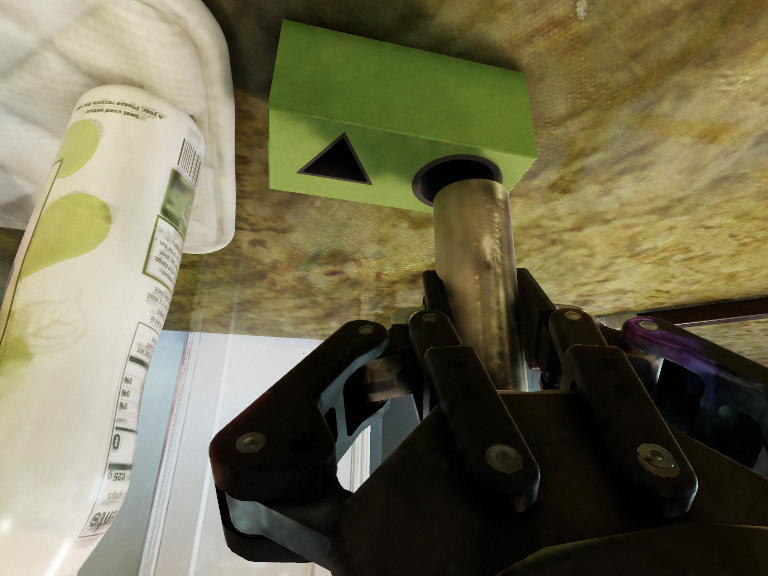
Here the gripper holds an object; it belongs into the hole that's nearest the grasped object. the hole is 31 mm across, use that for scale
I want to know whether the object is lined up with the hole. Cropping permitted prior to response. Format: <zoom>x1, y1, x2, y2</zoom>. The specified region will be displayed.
<zoom>300, 120, 620, 440</zoom>
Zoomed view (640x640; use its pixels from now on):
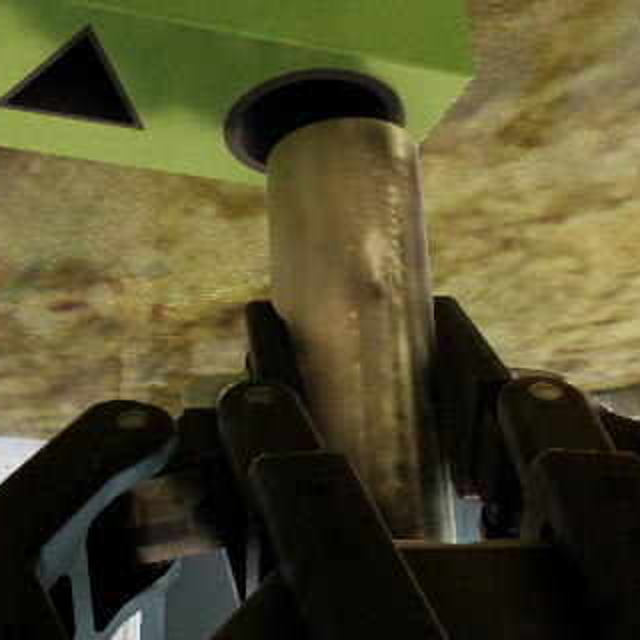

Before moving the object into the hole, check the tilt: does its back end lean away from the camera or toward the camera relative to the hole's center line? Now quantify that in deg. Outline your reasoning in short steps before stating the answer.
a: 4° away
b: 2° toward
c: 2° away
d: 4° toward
If it were straight, the object would be seen about 55° from end-on
It's seen about 59° from end-on
Its back end leans 59 - 55 = 4° away from the camera, so its leading end points toward the camera
Answer: a

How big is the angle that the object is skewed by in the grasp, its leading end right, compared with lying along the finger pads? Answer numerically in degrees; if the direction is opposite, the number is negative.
1

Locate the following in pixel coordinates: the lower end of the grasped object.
[340, 158]

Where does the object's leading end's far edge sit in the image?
[342, 194]

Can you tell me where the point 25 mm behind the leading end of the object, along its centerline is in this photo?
[348, 271]

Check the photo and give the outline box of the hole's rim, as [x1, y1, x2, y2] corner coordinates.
[237, 78, 390, 172]

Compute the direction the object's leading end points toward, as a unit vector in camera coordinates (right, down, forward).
[0.01, -0.94, 0.35]

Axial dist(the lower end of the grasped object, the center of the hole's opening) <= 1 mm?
no

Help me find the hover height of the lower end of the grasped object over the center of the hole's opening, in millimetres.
7.8 mm

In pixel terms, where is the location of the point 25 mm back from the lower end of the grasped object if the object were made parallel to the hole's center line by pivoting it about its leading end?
[348, 267]

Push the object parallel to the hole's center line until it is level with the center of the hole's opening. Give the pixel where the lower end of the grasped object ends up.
[338, 126]

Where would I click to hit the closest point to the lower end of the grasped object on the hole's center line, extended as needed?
[314, 160]

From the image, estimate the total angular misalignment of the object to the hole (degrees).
4°
